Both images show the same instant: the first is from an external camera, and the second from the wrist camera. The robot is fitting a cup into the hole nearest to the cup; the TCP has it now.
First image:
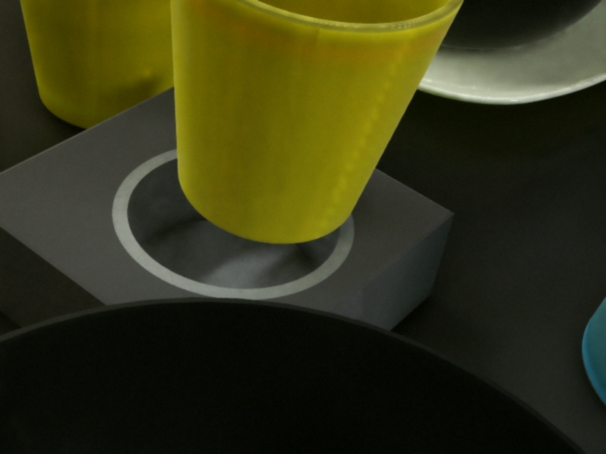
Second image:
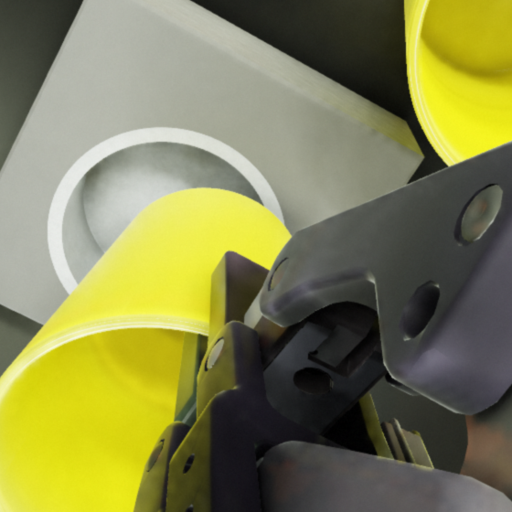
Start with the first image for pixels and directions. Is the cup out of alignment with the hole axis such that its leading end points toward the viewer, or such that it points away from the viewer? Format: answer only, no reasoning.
Away

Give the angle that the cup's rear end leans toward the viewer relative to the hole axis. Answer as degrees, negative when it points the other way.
3

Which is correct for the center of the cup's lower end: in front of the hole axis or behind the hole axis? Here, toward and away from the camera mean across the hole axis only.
Behind

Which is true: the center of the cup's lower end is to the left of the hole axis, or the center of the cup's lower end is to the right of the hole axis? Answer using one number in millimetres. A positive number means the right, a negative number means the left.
8

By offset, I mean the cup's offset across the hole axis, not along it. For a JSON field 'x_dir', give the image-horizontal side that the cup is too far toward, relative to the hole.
right
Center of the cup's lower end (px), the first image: (267, 183)
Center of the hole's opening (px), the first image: (234, 215)
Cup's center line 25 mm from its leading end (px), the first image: (281, 119)
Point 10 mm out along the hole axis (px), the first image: (238, 188)
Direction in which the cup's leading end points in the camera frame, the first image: [-0.19, 0.72, 0.67]
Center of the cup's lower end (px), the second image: (209, 268)
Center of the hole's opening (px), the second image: (166, 241)
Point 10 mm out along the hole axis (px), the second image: (162, 256)
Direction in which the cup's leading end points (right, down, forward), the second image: [0.07, -0.38, 0.92]
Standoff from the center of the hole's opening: 4 mm
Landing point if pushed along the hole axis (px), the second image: (210, 262)
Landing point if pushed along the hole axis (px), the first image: (265, 193)

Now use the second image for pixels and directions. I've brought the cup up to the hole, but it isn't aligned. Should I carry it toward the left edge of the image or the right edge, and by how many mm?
The left edge, 15 mm

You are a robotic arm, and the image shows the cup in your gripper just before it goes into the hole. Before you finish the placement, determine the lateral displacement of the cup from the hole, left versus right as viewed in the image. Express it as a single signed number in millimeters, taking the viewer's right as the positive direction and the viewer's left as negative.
+15 mm
